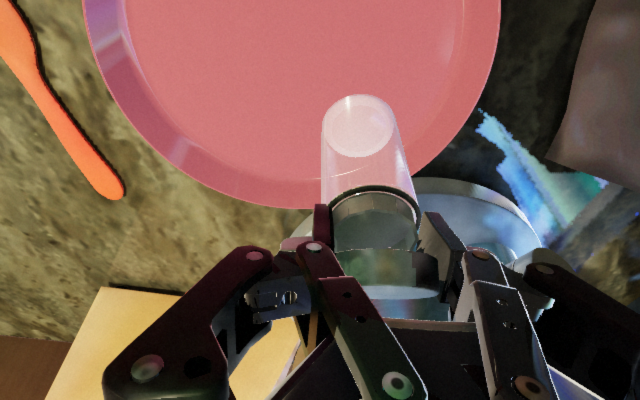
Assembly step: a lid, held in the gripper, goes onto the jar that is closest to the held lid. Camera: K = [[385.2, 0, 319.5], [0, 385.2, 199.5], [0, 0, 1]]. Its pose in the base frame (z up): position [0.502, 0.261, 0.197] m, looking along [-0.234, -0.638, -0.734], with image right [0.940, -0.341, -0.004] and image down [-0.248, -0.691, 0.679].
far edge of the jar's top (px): [376, 268]
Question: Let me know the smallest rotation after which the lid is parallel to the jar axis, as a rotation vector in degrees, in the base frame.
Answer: [-25, 12, 0]
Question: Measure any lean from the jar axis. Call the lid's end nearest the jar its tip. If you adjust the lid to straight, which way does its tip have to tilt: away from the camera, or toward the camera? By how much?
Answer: Away from the camera, 27 degrees
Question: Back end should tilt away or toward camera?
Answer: toward
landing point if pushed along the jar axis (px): [377, 240]
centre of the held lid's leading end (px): [380, 260]
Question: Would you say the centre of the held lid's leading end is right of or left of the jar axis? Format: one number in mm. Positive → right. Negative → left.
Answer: 1.9
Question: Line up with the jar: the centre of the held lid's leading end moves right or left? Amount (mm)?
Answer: left, 1.9 mm
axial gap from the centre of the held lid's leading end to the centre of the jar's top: 10.7 mm
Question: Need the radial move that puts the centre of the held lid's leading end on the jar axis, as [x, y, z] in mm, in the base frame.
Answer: [-1.9, 0.1, 0.0]
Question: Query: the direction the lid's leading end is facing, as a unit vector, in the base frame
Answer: [0.19, 0.42, -0.89]
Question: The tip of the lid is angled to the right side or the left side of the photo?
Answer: It is angled to the right side.
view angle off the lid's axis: 79°
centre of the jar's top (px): [372, 241]
